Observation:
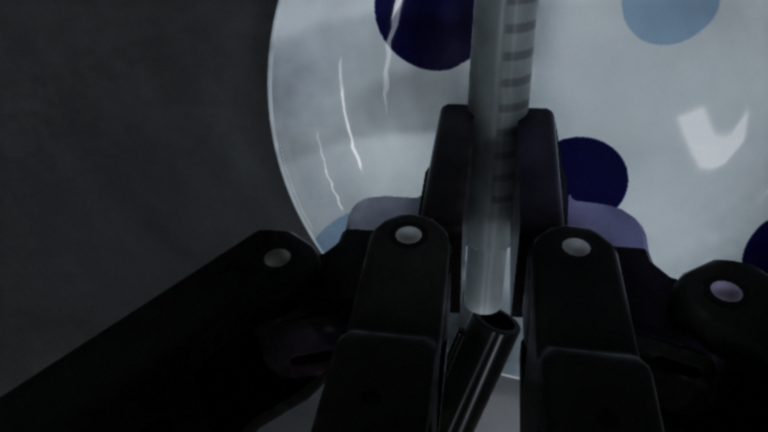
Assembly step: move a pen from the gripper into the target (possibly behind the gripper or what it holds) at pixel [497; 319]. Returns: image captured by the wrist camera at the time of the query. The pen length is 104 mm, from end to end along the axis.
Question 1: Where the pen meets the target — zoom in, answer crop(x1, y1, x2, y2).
crop(400, 220, 560, 380)
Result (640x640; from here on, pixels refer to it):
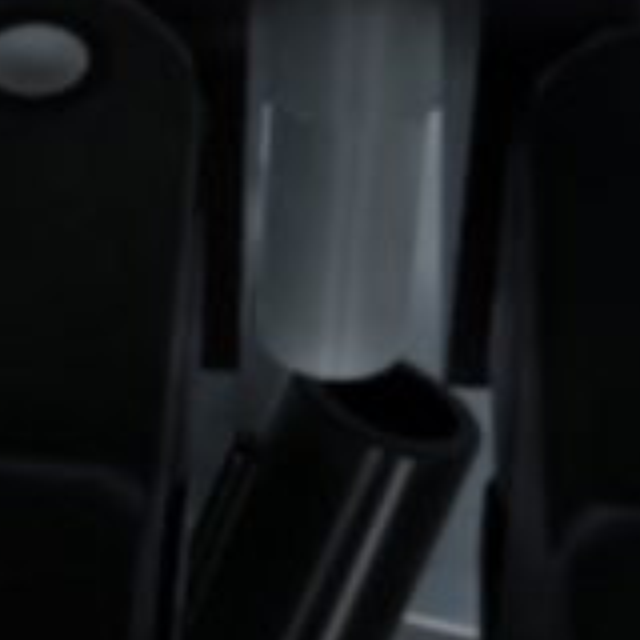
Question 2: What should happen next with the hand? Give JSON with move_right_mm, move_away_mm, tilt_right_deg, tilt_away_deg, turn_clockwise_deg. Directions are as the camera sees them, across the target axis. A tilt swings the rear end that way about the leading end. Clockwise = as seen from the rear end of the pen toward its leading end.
{"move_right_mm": 4.5, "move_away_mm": 6.8, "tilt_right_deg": 15, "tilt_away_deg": 16, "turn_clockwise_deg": 0}
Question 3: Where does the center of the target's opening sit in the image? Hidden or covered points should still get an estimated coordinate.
(388, 397)
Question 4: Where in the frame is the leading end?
(331, 331)
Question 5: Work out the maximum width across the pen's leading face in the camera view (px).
152
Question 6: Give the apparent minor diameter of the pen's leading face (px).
94
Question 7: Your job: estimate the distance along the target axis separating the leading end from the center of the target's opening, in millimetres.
5.5
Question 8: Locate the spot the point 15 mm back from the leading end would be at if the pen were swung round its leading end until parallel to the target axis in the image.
(431, 105)
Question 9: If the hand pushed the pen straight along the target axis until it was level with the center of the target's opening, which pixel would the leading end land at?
(296, 410)
